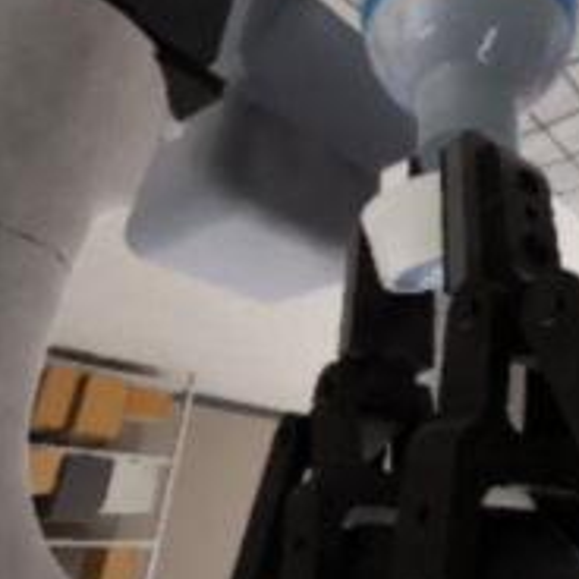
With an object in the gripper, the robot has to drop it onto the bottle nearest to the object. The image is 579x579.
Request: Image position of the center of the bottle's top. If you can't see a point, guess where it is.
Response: (469, 159)
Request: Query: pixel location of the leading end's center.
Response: (426, 202)
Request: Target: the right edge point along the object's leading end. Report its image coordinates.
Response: (489, 185)
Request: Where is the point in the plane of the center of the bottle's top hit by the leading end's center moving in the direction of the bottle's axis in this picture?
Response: (428, 159)
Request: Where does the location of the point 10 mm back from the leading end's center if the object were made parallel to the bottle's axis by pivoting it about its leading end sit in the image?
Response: (425, 239)
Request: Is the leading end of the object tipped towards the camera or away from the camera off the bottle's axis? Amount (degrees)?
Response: 9 degrees towards
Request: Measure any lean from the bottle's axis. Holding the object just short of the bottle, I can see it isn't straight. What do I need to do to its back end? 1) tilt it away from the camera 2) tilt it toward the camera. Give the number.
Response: 2
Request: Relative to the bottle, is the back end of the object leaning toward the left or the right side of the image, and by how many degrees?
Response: Toward the right side, 18 degrees
